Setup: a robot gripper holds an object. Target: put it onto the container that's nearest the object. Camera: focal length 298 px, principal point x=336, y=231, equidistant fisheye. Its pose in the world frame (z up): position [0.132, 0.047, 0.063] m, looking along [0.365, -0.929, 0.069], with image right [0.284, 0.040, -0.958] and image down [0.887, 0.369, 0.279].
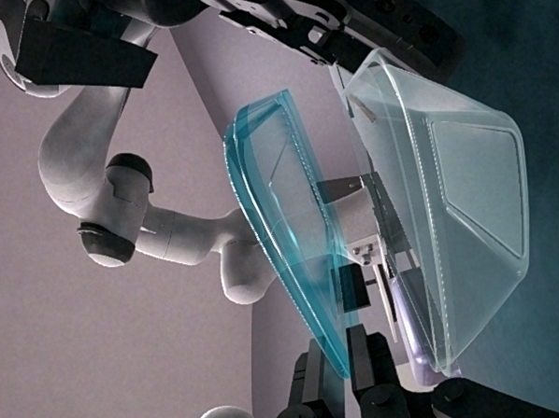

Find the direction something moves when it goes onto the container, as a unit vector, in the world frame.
[0.00, 0.00, -1.00]

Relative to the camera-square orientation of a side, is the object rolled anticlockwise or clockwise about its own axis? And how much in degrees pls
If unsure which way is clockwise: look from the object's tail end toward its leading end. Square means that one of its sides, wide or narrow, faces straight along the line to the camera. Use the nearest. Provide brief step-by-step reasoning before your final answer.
Across its leading end, its midline runs from x=275, y=92 to x=355, y=295
Square to the camera, that would run from x=285, y=99 to x=358, y=319
So it's rolled about 24° clockwise
Final answer: 24° clockwise

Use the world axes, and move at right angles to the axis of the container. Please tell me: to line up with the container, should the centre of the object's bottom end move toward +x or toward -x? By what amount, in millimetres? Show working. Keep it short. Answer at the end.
Move toward the bottom of the picture ≈ 2.9 mm, along [0.96, 0.30, 0.00]
Move away from the viewer ≈ -4.2 mm, along [0.30, -0.96, 0.00]
x: 2.9 × 0.96 + -4.2 × 0.3 = 1.5 mm
Final answer: 1.5 mm +x

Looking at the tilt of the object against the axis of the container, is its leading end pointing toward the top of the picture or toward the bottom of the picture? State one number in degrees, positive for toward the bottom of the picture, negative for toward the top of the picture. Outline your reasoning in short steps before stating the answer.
Leading end at x=321, y=209
10 mm back along its center line: x=302, y=216
If it were straight, that would be at x=301, y=215
The difference has a component of 0.6 px toward the bottom of the picture
At about 2.03 px/mm, that's 0.6 / 2.03 = 0.3 mm
Its tail end leans asin(0.3 / 10) = 2° that way, so its leading end points toward the top of the picture
Final answer: -2

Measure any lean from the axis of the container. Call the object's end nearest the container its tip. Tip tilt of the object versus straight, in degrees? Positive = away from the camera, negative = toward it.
-2°

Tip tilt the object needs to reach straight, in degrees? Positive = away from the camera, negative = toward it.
+2°

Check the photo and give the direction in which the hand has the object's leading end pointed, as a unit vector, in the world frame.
[-0.04, 0.02, -1.00]

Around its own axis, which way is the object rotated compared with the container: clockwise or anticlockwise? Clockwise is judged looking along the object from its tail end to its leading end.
Clockwise

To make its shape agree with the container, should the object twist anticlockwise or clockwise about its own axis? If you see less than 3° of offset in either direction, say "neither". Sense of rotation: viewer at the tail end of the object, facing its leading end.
Anticlockwise

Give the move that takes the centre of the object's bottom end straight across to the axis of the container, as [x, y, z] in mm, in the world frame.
[1.6, 4.9, 0.0]

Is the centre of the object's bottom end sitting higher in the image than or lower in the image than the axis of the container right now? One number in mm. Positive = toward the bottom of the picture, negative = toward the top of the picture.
-2.9

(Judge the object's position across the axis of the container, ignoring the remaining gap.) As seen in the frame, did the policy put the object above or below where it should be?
Above

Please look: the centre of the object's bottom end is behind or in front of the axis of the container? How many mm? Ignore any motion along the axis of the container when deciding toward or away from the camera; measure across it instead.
Unclear from this view: somewhere between 11.0 mm in front and 9.0 mm behind. A closer look or another angle would help.

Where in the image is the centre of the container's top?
x=379, y=199

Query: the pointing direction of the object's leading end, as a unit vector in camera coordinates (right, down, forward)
[0.95, -0.31, -0.10]

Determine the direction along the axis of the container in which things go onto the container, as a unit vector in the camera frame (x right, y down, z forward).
[0.96, -0.28, -0.07]

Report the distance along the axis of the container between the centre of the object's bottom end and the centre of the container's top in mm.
28.0 mm

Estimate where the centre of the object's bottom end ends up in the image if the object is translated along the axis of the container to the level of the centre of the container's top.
x=376, y=193

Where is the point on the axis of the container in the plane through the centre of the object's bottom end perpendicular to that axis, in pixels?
x=322, y=216

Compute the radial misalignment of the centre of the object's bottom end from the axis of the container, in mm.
5.1
